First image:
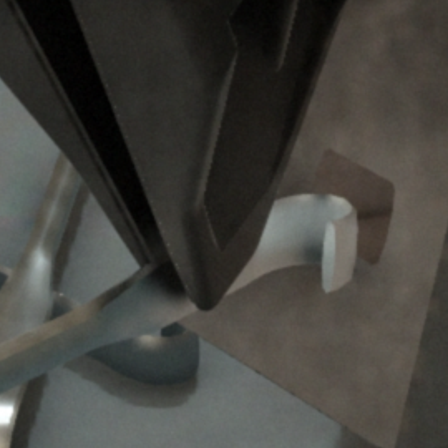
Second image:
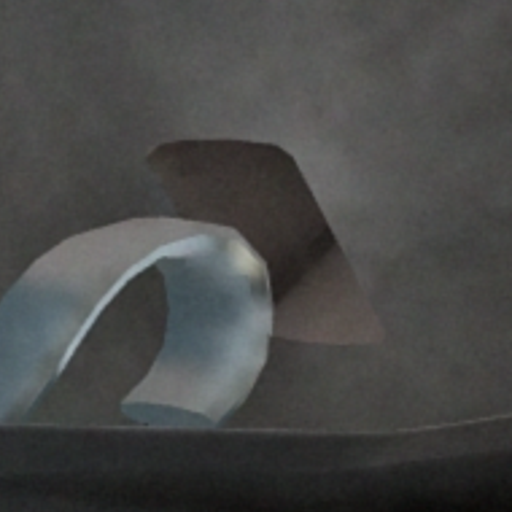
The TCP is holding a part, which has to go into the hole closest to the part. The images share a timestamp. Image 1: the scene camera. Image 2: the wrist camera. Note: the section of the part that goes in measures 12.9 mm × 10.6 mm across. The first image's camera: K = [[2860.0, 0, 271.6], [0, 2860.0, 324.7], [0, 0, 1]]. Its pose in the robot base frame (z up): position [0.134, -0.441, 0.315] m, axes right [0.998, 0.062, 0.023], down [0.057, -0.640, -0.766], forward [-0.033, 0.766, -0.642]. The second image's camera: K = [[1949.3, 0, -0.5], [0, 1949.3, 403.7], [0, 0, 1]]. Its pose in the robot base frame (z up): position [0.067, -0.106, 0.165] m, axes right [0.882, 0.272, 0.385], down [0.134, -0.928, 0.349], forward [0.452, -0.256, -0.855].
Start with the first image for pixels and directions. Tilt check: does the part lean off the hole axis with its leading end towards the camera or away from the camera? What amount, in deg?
Away, 7°

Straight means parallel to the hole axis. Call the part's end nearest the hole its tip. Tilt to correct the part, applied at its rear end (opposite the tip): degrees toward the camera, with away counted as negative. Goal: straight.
-7°

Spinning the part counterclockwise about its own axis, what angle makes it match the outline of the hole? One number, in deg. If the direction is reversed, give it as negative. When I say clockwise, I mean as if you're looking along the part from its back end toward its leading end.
-7

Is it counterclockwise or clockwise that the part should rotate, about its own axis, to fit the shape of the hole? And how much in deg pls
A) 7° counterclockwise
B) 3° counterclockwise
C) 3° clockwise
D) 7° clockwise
D

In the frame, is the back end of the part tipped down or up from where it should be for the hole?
down

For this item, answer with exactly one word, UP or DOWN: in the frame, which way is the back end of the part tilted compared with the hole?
DOWN

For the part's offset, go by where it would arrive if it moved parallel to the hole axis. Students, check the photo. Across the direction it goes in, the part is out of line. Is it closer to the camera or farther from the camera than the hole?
Farther

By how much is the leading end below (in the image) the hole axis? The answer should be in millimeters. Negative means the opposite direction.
3

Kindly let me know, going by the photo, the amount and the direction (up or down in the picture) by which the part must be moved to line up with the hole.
Up, 3 mm
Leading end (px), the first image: (339, 230)
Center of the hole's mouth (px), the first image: (350, 206)
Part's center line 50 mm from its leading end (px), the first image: (122, 335)
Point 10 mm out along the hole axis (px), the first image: (301, 216)
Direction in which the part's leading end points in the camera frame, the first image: [0.57, -0.29, 0.77]
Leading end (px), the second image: (209, 241)
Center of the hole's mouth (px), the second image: (263, 243)
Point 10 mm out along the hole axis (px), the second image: (156, 352)
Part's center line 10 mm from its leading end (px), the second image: (113, 369)
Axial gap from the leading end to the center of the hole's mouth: 1 mm
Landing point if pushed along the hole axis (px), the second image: (215, 234)
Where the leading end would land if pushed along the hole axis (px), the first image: (342, 229)

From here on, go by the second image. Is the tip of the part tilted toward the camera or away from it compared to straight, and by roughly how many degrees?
Toward the camera, 8°

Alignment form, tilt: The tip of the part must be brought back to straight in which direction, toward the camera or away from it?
The tip must be brought back 8° away from the camera.

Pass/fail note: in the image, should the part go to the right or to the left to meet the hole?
To the right

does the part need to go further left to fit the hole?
no
